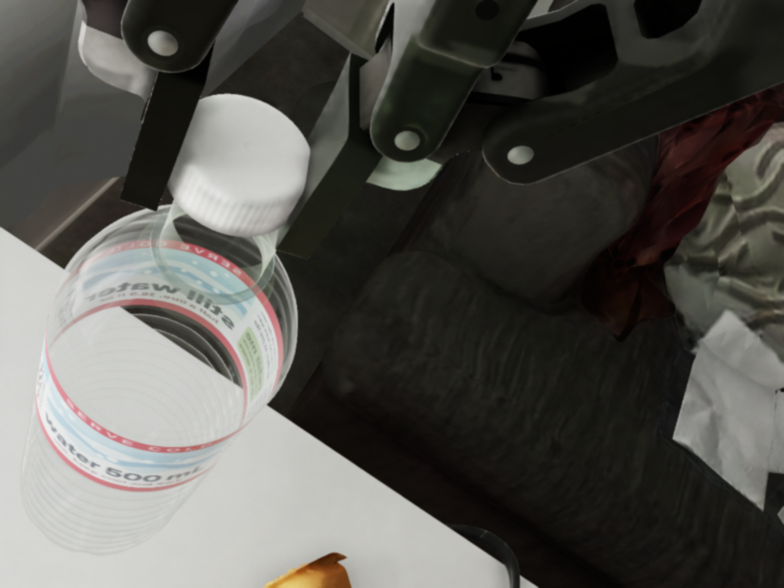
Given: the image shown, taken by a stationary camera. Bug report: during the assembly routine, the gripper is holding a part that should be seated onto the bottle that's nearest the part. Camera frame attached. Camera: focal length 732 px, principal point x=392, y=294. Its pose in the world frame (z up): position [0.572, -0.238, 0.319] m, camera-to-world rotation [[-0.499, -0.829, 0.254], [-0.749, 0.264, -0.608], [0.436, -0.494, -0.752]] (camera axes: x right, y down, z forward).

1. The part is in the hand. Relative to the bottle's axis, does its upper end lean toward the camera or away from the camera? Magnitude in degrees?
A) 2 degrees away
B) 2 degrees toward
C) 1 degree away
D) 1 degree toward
B
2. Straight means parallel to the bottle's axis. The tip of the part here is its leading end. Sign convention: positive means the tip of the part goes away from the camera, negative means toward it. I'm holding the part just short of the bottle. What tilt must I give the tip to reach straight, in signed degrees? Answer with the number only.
-2
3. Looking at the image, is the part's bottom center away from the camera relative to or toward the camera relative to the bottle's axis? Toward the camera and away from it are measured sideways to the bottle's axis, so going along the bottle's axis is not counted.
away
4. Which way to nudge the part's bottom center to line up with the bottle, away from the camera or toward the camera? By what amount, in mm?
1 mm toward
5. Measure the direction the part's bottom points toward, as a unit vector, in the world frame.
[0.03, -0.01, -1.00]
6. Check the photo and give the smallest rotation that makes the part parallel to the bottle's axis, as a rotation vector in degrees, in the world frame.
[1, 2, 0]
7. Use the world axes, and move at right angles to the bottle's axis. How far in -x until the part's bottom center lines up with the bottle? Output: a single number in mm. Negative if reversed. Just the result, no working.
3
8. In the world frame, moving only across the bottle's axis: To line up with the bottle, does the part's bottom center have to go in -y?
yes
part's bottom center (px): x=233, y=179
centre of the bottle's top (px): x=215, y=247
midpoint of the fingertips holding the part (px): x=224, y=197
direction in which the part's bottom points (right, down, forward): [-0.44, 0.47, 0.77]
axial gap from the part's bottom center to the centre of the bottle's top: 22 mm
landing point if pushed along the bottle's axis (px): x=206, y=239
